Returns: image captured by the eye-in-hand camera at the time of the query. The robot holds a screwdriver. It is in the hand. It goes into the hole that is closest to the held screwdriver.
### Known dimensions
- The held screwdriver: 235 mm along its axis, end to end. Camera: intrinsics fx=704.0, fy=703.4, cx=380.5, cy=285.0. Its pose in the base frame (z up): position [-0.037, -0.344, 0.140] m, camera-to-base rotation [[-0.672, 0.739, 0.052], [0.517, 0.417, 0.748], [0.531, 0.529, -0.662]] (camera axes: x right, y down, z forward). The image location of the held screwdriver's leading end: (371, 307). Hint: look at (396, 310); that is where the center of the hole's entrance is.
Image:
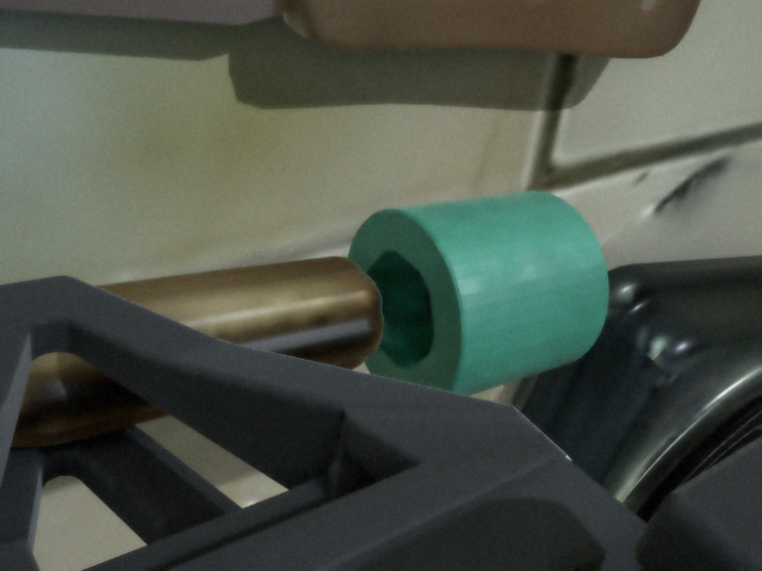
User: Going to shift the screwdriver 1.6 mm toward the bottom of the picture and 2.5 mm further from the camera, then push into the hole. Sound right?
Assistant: Yes. It's already straight, so go ahead.

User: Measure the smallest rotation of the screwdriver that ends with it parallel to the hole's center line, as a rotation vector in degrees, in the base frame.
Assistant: [-2, -1, 0]

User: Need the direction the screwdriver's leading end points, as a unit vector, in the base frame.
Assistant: [-0.65, 0.76, 0.04]

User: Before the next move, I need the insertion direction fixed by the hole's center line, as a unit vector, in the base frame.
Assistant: [-0.65, 0.76, 0.00]

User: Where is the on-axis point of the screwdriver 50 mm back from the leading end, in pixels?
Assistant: (108, 355)

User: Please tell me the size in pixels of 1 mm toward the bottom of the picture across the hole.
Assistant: 4.8

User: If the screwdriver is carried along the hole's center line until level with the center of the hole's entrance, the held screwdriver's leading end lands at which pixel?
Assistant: (401, 301)

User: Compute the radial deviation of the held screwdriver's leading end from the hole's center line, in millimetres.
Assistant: 3.0 mm
